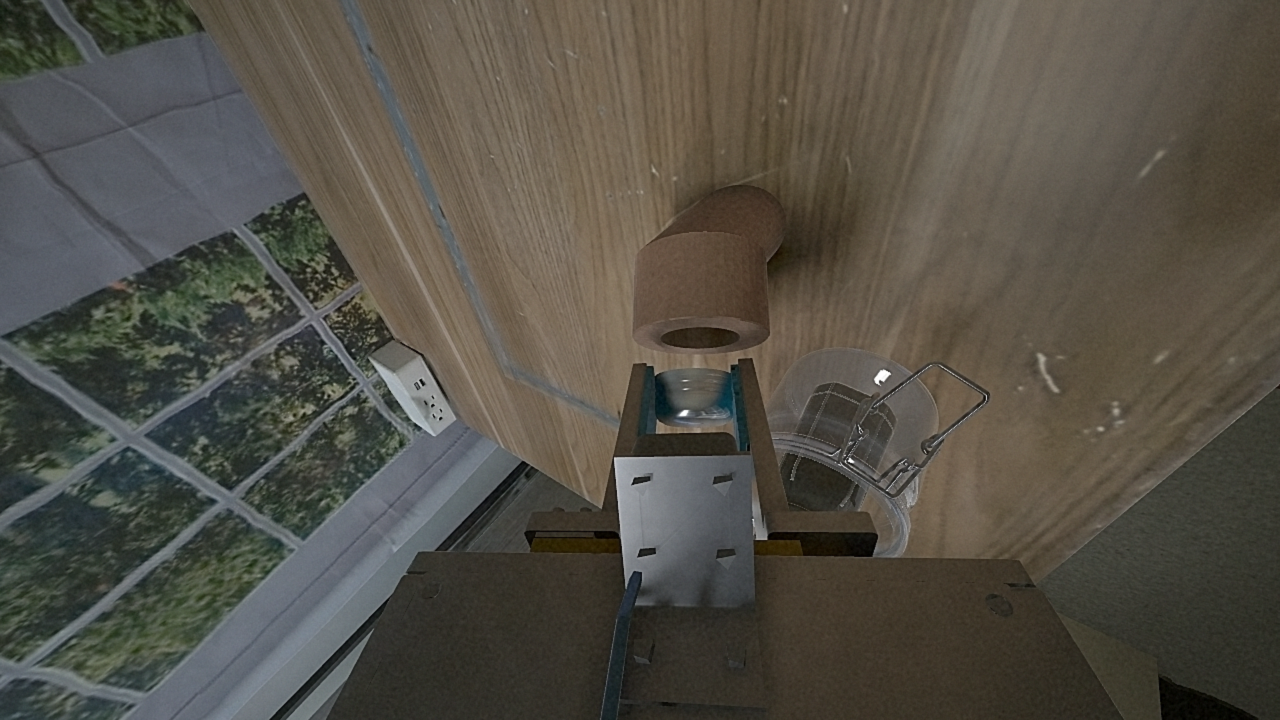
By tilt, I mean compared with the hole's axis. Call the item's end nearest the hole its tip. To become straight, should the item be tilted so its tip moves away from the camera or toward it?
It should be tilted so its tip moves toward the camera.
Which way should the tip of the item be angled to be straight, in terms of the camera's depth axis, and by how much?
Toward the camera, 2°
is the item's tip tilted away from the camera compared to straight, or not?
yes
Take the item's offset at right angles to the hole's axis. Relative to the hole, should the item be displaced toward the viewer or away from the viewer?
Away from the viewer
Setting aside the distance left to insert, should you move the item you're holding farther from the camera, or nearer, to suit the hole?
Farther
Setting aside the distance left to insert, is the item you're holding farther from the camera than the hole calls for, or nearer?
Nearer
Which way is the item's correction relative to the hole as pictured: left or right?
Right
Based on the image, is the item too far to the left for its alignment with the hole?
Yes
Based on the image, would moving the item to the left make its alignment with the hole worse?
Yes
